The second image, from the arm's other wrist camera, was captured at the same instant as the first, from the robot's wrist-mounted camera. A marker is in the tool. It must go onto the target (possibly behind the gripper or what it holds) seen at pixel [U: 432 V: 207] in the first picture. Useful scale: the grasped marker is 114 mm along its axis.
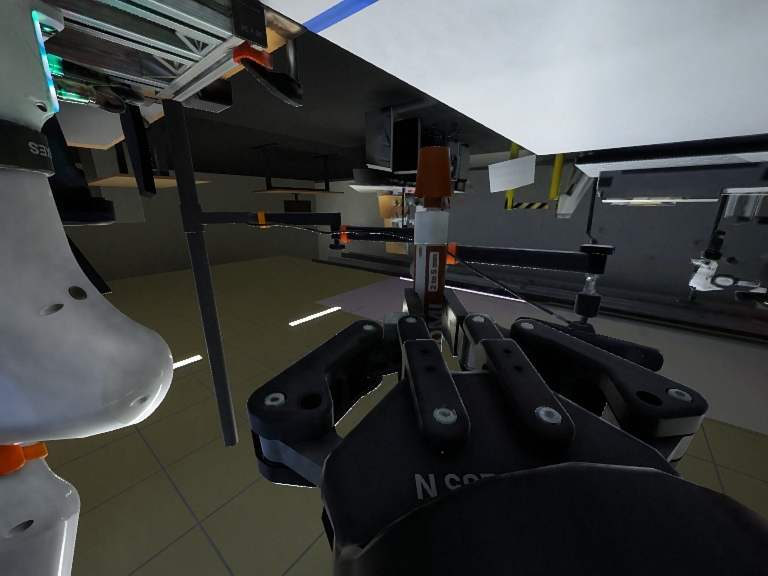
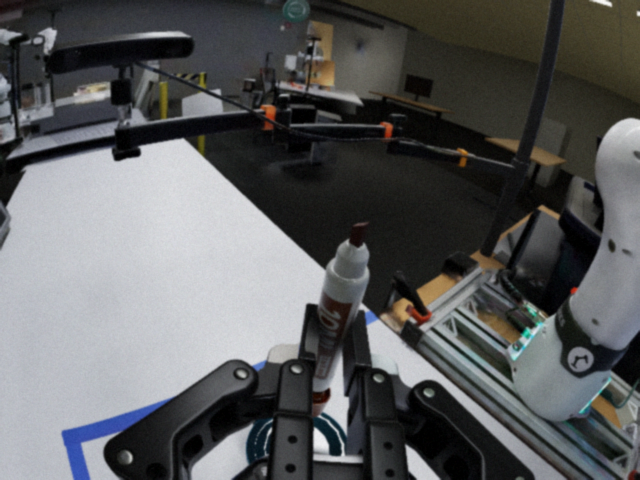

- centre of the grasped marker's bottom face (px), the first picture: x=431, y=212
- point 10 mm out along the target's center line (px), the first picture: x=431, y=227
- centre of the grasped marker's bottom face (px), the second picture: x=317, y=379
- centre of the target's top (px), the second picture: x=317, y=387
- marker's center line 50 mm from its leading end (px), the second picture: x=331, y=332
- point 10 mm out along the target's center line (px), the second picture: x=319, y=379
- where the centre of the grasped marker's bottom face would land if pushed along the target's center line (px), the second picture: x=316, y=380
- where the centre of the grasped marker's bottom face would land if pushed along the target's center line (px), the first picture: x=431, y=207

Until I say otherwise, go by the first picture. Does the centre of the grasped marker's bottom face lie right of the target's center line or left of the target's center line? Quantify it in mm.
left, 0.3 mm

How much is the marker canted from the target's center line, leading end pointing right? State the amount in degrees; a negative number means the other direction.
0

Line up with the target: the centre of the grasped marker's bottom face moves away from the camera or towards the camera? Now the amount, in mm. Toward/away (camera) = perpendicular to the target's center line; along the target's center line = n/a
towards, 4.8 mm

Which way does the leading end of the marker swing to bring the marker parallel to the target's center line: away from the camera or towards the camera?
towards

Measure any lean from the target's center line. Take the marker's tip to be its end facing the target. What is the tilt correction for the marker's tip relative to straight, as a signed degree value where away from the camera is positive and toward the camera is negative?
-5°

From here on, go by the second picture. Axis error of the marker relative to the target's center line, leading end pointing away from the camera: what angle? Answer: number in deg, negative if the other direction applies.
5

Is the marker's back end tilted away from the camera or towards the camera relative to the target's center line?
towards
